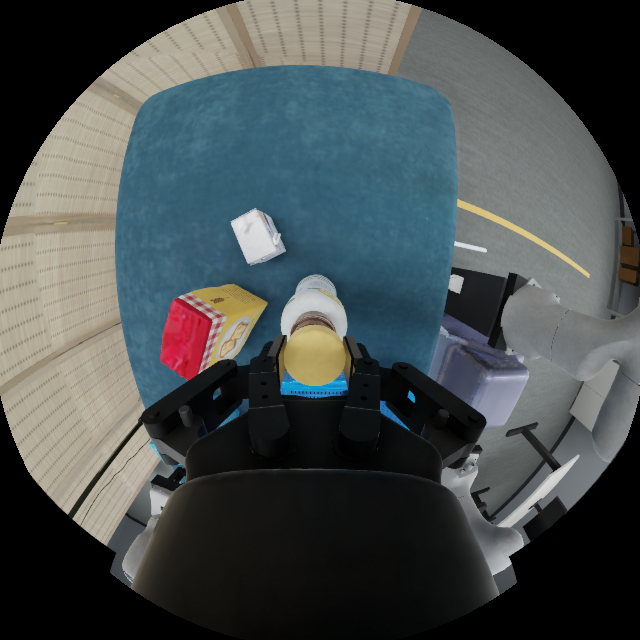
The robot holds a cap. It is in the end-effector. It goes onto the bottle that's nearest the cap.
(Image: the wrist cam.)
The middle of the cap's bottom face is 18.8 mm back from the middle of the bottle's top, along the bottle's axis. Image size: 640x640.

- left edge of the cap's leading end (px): (285, 350)
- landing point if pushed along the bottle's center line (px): (315, 341)
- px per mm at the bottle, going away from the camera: 1.2
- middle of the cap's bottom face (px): (314, 351)
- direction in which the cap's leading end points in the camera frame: [0.00, -0.30, 0.96]
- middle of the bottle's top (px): (312, 345)
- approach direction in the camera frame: [-0.01, -0.29, 0.96]
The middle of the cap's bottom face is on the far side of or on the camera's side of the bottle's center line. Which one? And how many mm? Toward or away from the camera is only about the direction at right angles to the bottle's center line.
camera's side, 3 mm
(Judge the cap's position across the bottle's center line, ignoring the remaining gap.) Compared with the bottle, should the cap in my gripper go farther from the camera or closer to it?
It should go farther from the camera.
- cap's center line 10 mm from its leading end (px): (314, 358)
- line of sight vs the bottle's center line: 23°
